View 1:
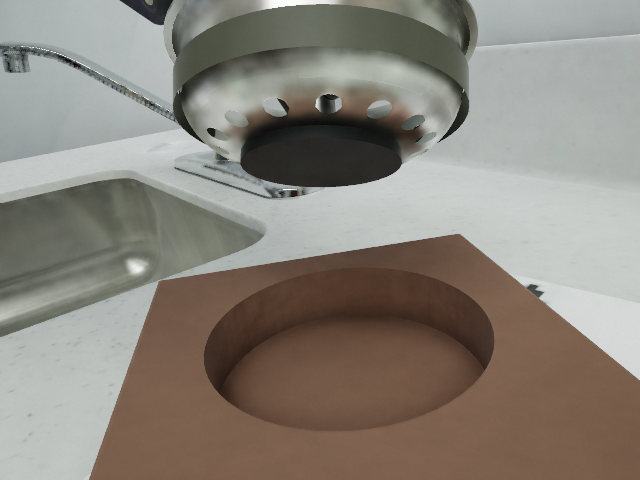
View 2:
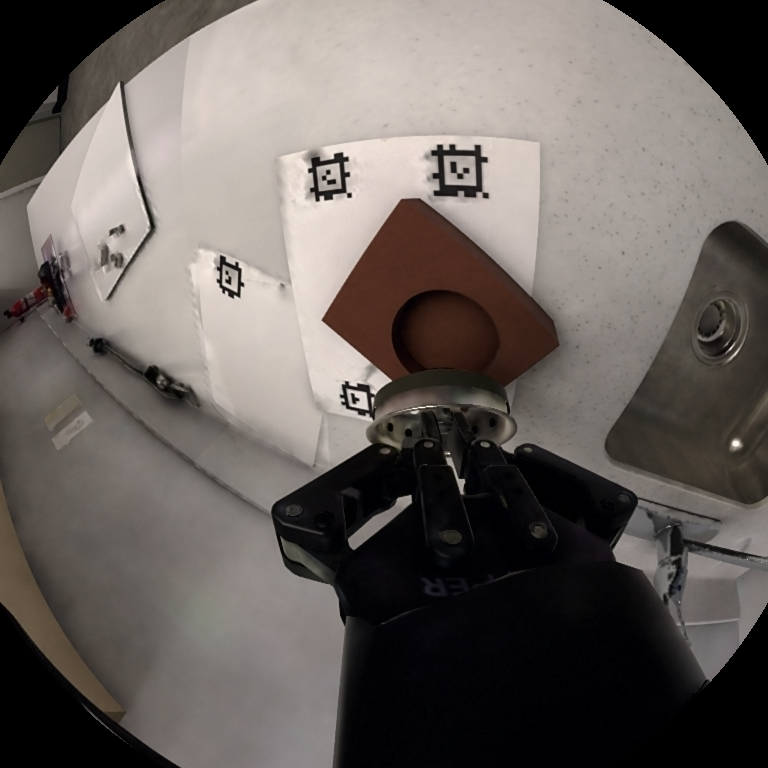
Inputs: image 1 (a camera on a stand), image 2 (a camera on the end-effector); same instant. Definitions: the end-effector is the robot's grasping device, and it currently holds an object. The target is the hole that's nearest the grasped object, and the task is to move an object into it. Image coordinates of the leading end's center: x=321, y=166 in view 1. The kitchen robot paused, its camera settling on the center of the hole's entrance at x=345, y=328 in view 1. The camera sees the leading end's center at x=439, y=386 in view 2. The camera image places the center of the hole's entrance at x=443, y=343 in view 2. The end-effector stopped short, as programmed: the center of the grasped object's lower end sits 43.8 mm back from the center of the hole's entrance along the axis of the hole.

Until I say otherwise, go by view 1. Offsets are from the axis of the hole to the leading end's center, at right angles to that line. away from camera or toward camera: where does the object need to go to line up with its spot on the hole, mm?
toward camera, 9.4 mm
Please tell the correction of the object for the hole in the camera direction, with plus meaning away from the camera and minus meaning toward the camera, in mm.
-9.4 mm
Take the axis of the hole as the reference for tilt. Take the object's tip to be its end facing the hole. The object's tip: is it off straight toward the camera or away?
Toward, by 31°.
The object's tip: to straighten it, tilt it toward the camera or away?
Away, by 31°.
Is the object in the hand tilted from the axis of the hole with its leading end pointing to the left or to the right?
Left
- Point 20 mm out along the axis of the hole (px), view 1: x=339, y=262
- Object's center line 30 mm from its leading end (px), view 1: x=320, y=60
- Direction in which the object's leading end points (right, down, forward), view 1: [0.00, 0.99, -0.15]
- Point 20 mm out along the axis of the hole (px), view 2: x=436, y=357
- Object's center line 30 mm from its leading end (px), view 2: x=441, y=435
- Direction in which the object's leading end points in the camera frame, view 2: [0.04, -0.87, 0.49]
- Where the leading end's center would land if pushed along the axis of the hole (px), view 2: x=454, y=351
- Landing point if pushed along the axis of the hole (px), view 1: x=336, y=311
